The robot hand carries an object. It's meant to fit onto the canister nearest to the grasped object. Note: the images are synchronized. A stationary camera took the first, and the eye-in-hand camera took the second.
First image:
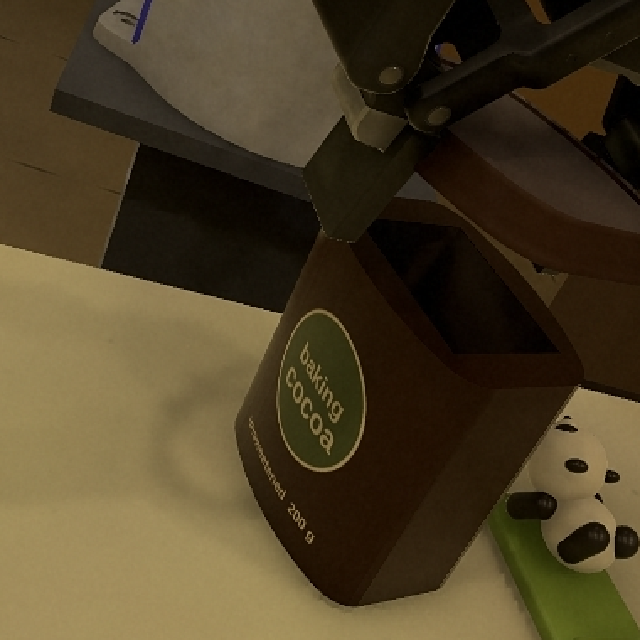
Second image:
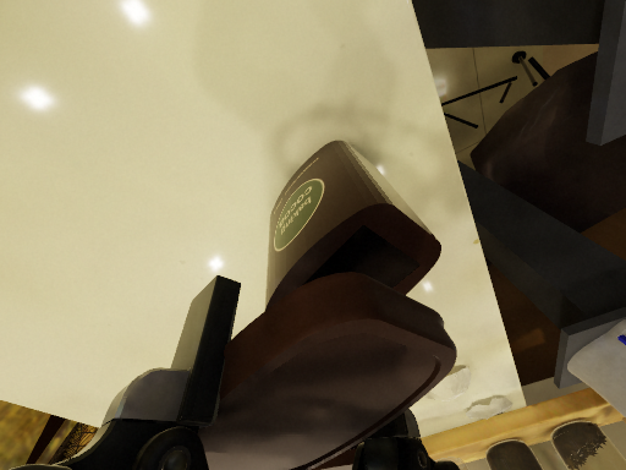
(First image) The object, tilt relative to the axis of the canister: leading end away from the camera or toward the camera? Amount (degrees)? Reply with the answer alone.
Toward, 6.0 degrees

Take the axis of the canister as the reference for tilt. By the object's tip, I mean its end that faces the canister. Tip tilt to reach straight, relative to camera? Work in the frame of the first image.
6.0° away from the camera.

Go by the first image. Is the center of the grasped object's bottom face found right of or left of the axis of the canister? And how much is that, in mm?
Left, 6.5 mm

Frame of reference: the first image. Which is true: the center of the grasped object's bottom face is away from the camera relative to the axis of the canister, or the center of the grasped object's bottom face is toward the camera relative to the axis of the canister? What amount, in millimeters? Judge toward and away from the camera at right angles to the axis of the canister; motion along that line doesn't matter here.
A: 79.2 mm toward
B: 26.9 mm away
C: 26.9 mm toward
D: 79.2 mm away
C

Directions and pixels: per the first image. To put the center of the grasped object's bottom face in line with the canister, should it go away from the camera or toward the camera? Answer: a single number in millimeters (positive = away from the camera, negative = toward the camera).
26.9
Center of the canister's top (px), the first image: [457, 284]
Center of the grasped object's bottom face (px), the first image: [491, 172]
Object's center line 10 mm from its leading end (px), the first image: [510, 138]
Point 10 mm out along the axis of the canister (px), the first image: [471, 258]
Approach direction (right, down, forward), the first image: [-0.45, 0.73, 0.51]
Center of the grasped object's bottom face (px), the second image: [302, 383]
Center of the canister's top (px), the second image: [348, 286]
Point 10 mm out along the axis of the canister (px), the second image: [353, 301]
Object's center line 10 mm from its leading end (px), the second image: [308, 415]
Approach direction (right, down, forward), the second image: [-0.11, -0.57, 0.82]
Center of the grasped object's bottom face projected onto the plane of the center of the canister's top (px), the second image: [295, 285]
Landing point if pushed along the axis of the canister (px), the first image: [416, 311]
